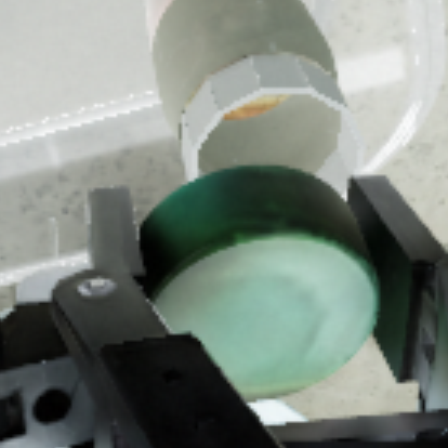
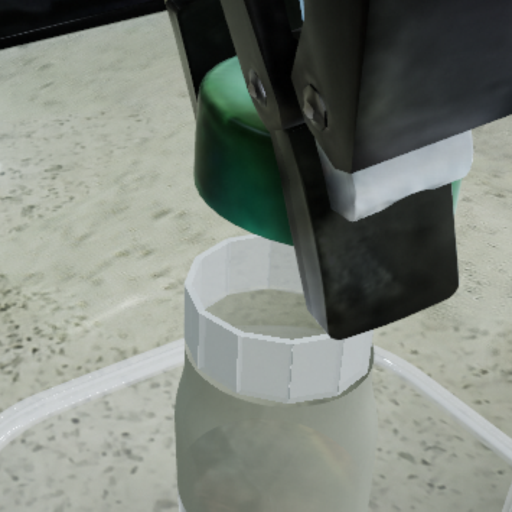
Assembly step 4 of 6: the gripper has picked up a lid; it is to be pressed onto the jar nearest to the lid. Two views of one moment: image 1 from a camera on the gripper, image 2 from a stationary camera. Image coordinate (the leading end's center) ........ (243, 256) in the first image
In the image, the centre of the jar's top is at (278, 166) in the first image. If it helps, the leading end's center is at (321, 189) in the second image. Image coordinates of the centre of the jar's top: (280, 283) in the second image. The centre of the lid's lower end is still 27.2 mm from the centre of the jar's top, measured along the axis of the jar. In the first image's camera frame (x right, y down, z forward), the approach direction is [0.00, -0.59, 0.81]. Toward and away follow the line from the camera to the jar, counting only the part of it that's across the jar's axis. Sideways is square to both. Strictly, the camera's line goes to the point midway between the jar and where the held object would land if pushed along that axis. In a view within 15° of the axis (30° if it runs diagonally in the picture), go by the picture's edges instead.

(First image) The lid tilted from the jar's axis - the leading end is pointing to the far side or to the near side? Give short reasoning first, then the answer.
If it were straight, the lid would be seen about 40° from end-on
It's seen about 43° from end-on
Its tail end leans 43 - 40 = 3° to the far side, so its leading end points to the near side
Final answer: near side
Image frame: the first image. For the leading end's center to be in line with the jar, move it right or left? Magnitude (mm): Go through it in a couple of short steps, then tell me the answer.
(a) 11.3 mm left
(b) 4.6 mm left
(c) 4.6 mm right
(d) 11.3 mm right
Leading end at (243, 256), jar at (278, 166)
Gap along the axis ≈ 27.2 mm
Pushed straight on, it lands at (220, 171)
Its miss has a component of 56.1 px left
Scale that way ≈ 4.97 px/mm
Offset = 56.1 / 4.97 = 11.3 mm
Final answer: d
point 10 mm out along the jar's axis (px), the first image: (288, 195)
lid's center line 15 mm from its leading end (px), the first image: (257, 317)
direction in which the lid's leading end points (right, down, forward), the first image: [-0.01, -0.63, 0.78]
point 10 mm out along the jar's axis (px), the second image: (283, 239)
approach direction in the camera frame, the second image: [0.07, 0.85, 0.53]
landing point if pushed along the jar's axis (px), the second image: (309, 318)
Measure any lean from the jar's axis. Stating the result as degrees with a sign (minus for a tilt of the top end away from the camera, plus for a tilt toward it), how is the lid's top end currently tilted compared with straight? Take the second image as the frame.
-2°
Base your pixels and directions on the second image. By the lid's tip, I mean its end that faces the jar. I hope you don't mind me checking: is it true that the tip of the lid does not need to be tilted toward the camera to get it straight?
Yes
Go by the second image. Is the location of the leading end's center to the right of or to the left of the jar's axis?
right
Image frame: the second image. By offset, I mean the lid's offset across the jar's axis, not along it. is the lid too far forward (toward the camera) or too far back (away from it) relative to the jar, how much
too far forward, 10.2 mm
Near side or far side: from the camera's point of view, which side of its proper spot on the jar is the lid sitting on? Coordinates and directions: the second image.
Near side
